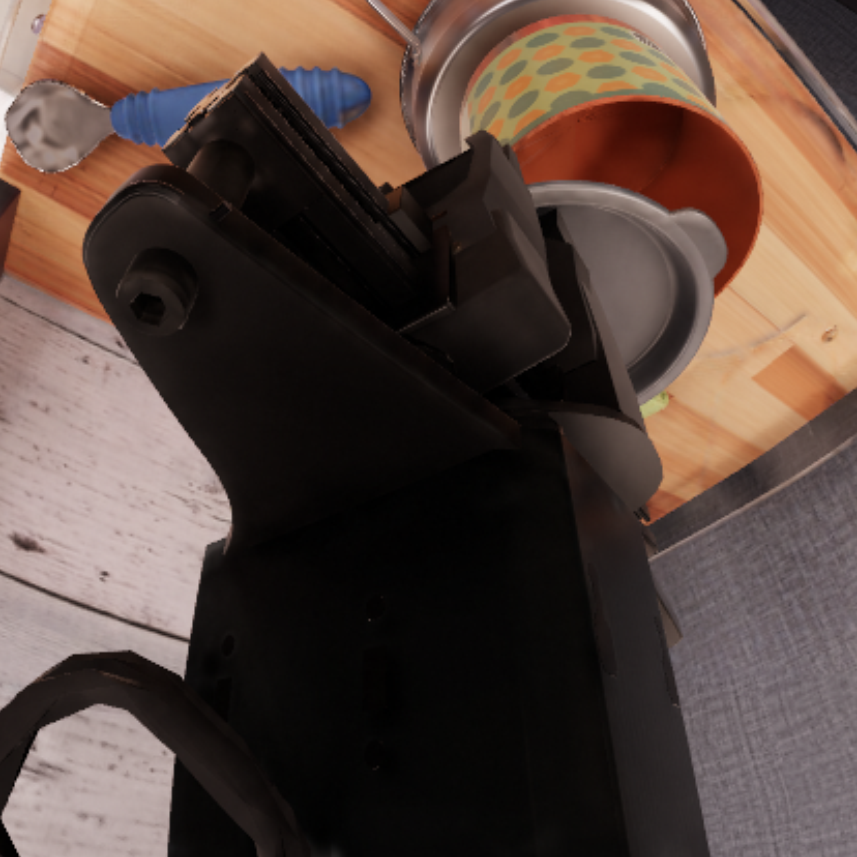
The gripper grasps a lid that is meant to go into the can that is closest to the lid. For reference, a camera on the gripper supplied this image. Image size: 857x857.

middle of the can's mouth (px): x=623, y=234
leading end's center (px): x=549, y=309
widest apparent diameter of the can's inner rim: 288 px
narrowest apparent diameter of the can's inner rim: 231 px
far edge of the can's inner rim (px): x=644, y=333
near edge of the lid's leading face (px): x=512, y=201
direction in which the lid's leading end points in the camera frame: [-0.10, -0.68, 0.72]
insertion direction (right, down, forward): [-0.09, -0.70, 0.71]
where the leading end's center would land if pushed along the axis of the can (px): x=543, y=278
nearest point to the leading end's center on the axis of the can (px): x=634, y=263

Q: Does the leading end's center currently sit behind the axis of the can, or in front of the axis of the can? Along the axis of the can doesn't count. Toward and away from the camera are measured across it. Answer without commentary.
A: behind

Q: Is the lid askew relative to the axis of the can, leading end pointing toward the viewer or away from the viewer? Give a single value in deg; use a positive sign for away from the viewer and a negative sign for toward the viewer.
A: 1

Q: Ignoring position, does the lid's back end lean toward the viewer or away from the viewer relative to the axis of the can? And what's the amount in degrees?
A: 1 degree toward

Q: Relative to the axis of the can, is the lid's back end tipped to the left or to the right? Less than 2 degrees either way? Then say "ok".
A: ok
